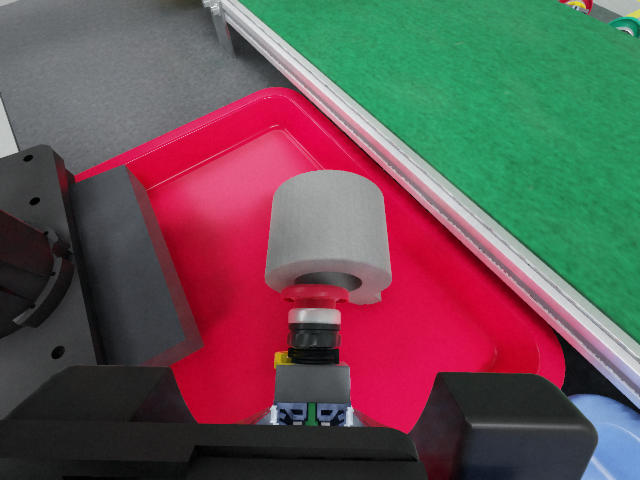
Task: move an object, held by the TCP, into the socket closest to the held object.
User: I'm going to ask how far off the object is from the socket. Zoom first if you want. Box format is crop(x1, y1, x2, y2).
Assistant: crop(190, 250, 420, 480)
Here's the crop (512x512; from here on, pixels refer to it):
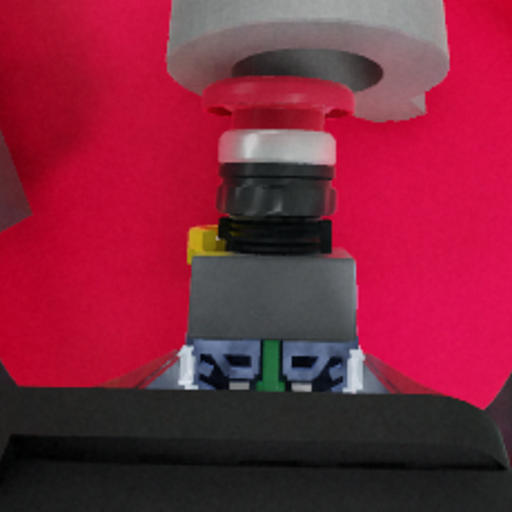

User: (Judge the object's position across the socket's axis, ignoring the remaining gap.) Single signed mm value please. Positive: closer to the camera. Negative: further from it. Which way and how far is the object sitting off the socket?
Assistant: 5.0

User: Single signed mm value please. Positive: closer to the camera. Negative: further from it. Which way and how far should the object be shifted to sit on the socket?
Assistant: -5.0

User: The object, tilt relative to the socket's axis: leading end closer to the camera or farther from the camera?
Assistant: Closer

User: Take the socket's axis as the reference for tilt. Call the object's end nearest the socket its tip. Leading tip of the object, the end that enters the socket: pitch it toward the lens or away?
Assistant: Away

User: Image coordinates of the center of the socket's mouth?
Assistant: x=306, y=75

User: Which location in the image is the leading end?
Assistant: x=279, y=81

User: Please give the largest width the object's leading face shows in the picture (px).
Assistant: 137 px

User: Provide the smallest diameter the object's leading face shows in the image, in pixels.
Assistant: 22 px

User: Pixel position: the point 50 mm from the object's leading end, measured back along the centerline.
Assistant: x=273, y=294

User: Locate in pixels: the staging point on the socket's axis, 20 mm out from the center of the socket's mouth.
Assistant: x=306, y=150

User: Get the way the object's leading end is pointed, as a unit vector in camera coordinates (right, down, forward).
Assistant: [0.02, -0.95, 0.31]

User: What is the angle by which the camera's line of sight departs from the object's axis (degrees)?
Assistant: 81 degrees

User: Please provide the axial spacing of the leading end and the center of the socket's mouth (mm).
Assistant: 3.4 mm

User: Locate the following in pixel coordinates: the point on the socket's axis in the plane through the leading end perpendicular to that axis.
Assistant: x=306, y=88

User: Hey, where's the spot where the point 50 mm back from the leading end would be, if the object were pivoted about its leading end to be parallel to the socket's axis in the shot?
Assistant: x=274, y=296

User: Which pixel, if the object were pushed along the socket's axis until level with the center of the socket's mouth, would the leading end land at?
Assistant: x=279, y=69
